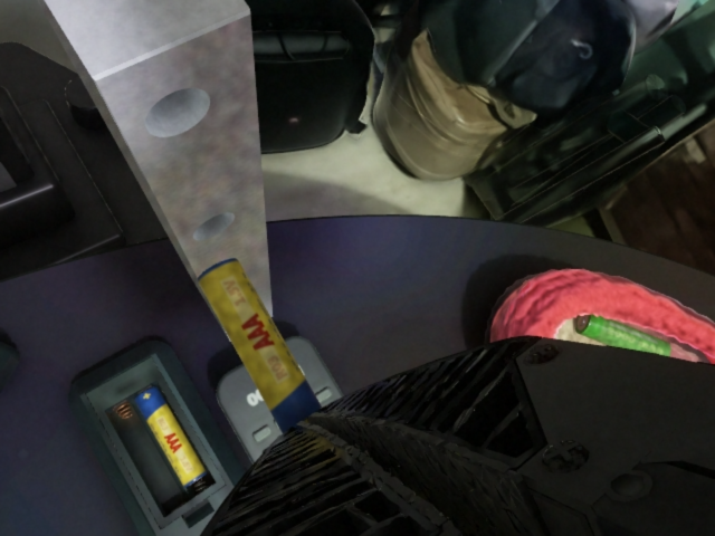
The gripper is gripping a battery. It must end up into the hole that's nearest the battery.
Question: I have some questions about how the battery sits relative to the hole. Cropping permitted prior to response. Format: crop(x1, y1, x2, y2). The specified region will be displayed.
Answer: crop(90, 160, 330, 400)
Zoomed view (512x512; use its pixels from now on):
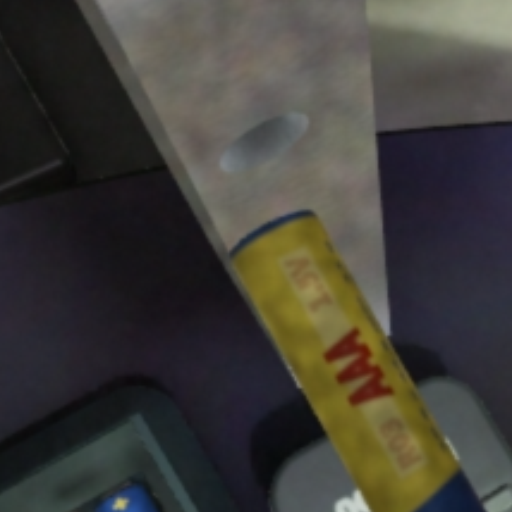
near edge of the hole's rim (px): (255, 126)
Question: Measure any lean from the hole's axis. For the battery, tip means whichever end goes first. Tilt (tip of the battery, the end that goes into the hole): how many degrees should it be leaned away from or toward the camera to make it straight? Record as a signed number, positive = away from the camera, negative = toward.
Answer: 4.2°
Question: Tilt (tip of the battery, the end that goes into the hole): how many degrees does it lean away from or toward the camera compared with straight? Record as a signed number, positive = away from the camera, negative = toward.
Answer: -4.2°
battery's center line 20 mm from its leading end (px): (360, 391)
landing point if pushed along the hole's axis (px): (213, 140)
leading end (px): (270, 231)
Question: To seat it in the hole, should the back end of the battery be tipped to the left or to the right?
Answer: right
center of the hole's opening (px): (265, 143)
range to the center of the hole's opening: 14.6 cm
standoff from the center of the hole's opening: 12.3 mm
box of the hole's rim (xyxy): [219, 113, 308, 172]
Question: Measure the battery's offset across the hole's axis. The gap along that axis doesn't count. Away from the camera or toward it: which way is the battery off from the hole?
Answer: toward
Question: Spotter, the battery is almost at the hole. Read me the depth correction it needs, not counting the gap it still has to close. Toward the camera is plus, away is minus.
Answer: -8.1 mm
